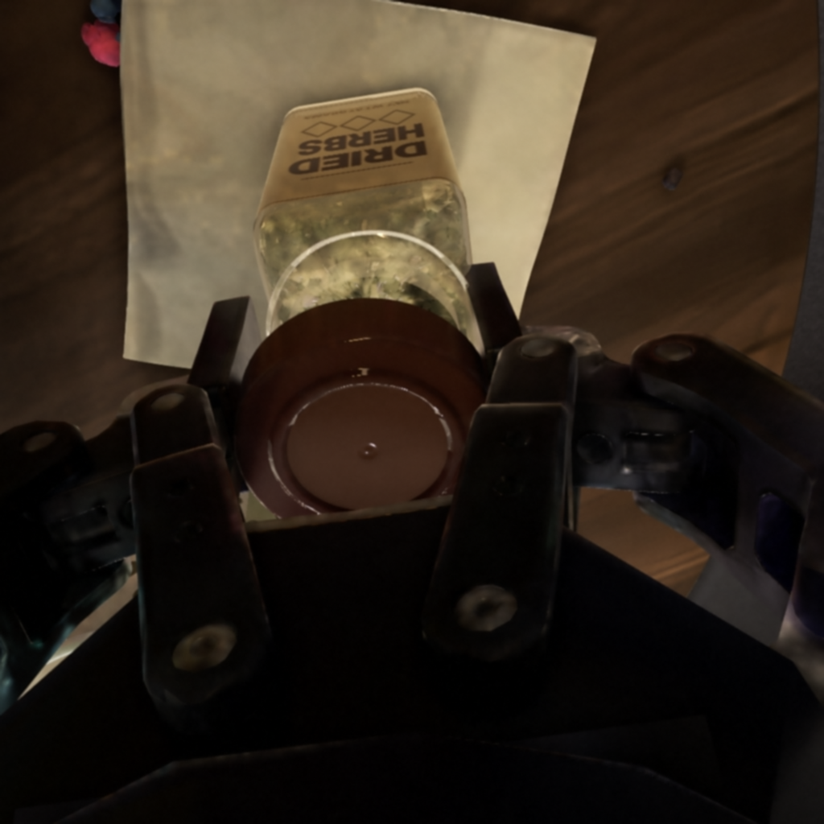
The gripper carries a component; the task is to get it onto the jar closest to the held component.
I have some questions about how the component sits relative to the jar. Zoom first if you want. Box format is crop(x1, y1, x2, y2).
crop(180, 120, 610, 550)
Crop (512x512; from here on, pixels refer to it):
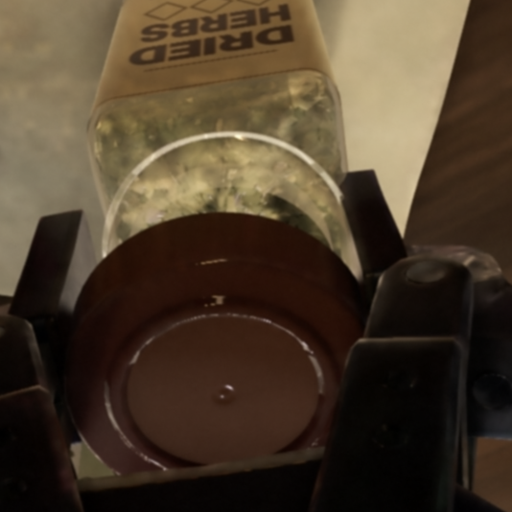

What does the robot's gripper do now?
Tilt the component's back end 2° nearer to the camera, pivoting on its leading end. Shift the component 1 mm to the right and 7 mm nearer to the camera. Then slide it straight on.
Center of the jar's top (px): (231, 283)
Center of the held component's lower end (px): (222, 342)
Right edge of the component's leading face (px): (371, 339)
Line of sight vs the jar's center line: 30°
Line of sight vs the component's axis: 36°
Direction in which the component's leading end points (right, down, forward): [-0.06, -0.59, 0.80]
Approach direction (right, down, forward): [-0.05, -0.56, 0.83]
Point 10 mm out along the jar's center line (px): (232, 319)
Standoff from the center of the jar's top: 5 mm
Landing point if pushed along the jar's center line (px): (222, 324)
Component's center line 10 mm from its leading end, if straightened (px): (222, 382)
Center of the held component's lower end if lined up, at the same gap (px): (231, 301)
